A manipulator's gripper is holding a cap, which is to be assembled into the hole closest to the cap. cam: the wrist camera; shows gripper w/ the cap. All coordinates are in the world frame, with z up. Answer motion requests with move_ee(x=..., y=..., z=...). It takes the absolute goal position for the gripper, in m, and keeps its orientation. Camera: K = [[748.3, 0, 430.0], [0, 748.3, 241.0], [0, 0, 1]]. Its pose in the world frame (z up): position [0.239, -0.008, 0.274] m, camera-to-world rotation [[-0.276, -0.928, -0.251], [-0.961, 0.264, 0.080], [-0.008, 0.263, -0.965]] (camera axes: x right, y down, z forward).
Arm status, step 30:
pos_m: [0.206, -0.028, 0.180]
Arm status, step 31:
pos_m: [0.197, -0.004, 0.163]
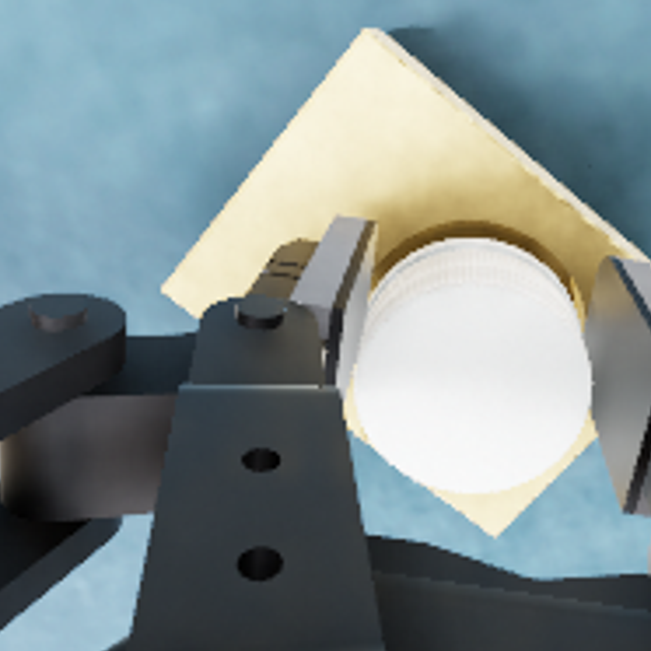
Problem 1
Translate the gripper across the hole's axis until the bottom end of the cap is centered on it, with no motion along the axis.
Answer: move_ee(x=0.197, y=-0.004, z=0.163)

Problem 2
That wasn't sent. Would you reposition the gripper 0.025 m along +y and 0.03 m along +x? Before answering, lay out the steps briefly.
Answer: Now at [0.197, -0.004, 0.163]
Move by [0.030, 0.025, 0.000]
x: 0.197 + 0.030 = 0.227
y: -0.004 + 0.025 = 0.021
z: 0.163 + 0.000 = 0.163
Answer: move_ee(x=0.227, y=0.021, z=0.163)
